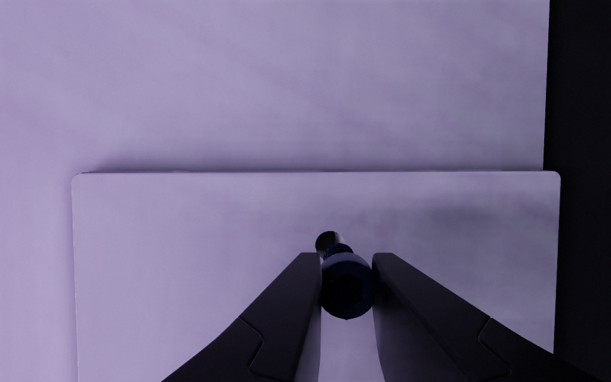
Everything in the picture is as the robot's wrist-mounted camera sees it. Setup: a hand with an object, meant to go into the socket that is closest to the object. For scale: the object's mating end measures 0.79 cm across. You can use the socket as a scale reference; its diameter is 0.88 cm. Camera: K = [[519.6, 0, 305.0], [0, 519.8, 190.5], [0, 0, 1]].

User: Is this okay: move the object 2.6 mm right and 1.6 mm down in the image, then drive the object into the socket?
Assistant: No. Swing the object's back end 8 degrees right, pivoting on its leading end. Then make that move, and guide it straight in.
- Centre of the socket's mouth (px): (329, 245)
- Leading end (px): (338, 257)
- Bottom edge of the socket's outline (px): (329, 259)
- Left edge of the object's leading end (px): (323, 257)
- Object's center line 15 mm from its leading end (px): (342, 273)
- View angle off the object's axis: 14 degrees
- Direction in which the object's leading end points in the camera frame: [0.00, -0.11, 0.99]
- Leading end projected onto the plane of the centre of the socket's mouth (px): (321, 240)
